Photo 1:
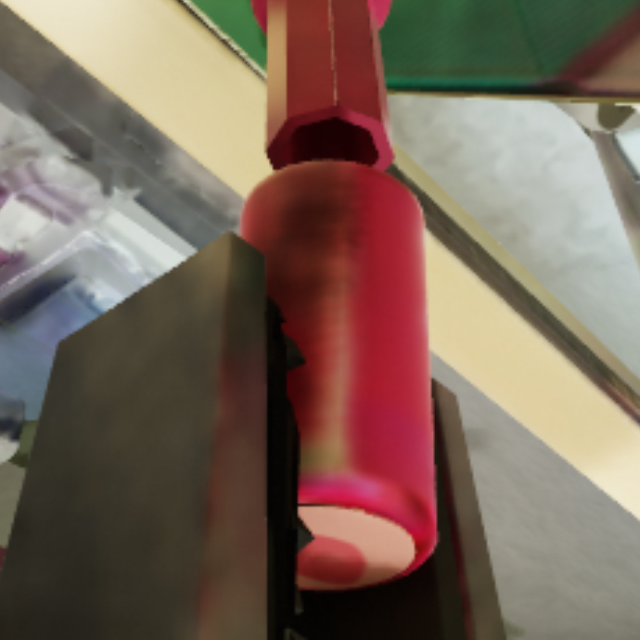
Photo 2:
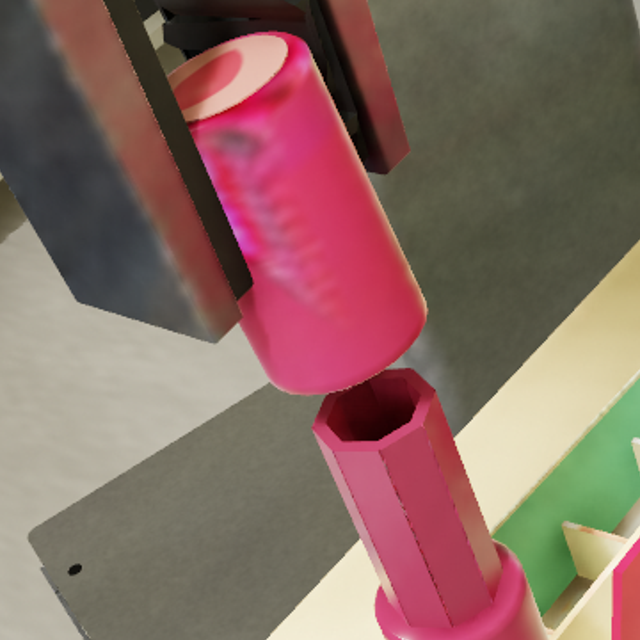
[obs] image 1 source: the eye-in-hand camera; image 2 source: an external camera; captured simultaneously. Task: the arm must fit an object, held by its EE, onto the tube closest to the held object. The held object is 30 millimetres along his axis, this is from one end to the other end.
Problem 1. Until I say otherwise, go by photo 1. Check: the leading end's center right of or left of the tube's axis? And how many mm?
0 mm
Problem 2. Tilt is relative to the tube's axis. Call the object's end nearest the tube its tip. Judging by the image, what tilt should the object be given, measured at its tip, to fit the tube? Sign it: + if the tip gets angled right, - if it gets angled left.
-4.6°
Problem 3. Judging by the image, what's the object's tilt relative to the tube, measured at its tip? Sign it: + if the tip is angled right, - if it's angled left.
4.6°
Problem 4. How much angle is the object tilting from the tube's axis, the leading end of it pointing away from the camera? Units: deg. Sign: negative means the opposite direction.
-3.7
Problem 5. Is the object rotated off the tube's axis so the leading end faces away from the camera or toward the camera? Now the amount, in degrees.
Toward, 3.7°
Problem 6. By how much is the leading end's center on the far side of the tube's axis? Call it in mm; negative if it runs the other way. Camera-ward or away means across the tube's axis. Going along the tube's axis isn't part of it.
0
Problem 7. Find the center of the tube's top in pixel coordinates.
(330, 155)
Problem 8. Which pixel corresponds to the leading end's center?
(332, 219)
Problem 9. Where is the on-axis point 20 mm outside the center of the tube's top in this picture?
(340, 316)
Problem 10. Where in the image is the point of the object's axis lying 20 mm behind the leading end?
(323, 417)
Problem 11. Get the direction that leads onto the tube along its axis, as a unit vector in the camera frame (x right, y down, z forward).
[-0.04, -0.63, 0.78]
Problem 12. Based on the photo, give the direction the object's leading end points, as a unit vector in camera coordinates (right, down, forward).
[0.03, -0.68, 0.73]
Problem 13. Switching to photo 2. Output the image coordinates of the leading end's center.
(346, 340)
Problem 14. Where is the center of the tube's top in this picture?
(372, 409)
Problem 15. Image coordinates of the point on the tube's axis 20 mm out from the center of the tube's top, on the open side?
(308, 253)
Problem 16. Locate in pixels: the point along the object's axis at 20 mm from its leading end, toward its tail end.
(262, 172)
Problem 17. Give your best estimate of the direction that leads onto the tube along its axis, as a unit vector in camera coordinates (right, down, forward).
[0.35, 0.73, 0.59]
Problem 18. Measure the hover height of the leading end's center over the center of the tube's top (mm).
9 mm
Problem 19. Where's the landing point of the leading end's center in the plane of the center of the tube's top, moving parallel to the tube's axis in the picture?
(374, 407)
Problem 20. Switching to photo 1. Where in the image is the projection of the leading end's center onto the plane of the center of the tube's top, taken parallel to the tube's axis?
(328, 153)
